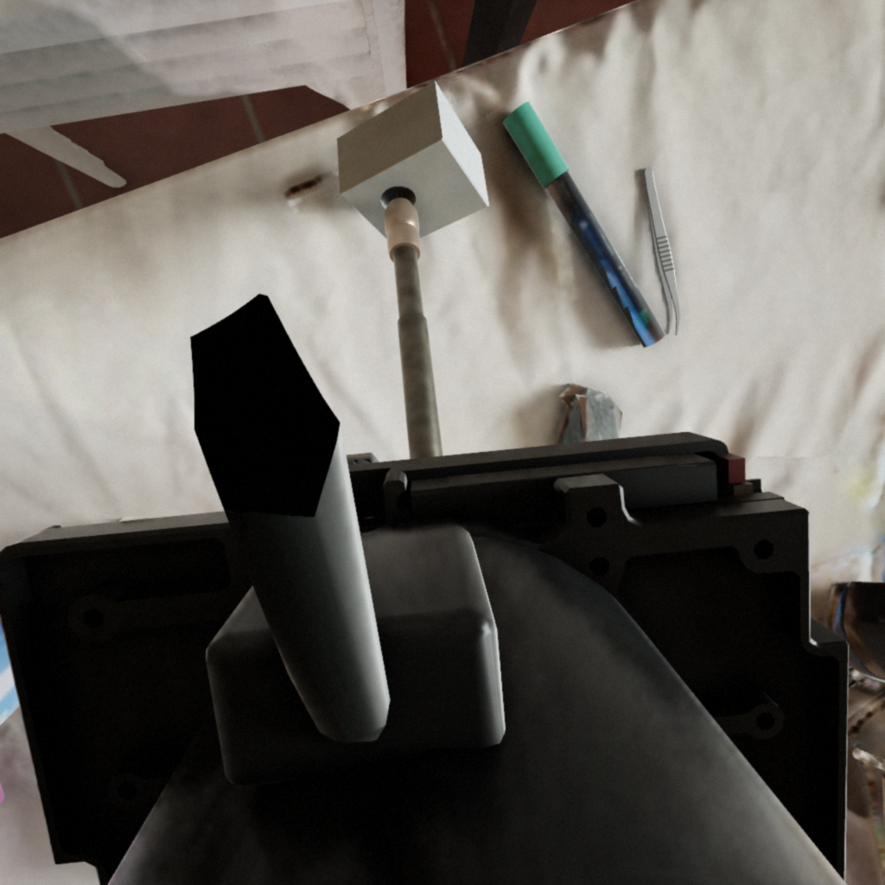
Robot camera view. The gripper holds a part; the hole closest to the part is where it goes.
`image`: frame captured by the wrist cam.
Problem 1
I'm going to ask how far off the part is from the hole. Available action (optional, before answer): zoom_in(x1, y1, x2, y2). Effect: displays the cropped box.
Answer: zoom_in(320, 150, 480, 310)
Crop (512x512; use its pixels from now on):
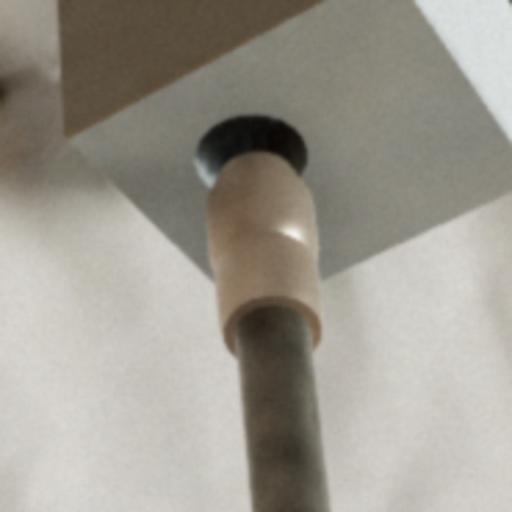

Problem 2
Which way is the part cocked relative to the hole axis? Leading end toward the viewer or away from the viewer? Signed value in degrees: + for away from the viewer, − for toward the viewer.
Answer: 7

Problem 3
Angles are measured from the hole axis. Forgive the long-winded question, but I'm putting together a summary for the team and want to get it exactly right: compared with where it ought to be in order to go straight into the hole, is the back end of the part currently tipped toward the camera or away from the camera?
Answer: Toward

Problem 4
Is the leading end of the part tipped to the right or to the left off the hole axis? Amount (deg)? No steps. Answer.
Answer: 0 degrees

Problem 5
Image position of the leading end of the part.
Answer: [256, 178]

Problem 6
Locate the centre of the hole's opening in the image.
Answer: [251, 158]

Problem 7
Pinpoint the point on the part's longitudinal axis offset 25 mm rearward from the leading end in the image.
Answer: [272, 329]

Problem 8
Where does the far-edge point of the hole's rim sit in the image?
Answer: [255, 199]

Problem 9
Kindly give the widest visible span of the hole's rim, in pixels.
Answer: 112

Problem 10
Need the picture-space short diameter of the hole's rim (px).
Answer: 83

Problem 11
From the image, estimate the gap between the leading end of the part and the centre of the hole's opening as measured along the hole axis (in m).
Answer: 0.0029

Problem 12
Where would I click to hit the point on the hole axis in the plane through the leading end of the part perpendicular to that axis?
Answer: [253, 177]

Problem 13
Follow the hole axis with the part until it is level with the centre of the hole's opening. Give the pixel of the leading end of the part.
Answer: [254, 160]
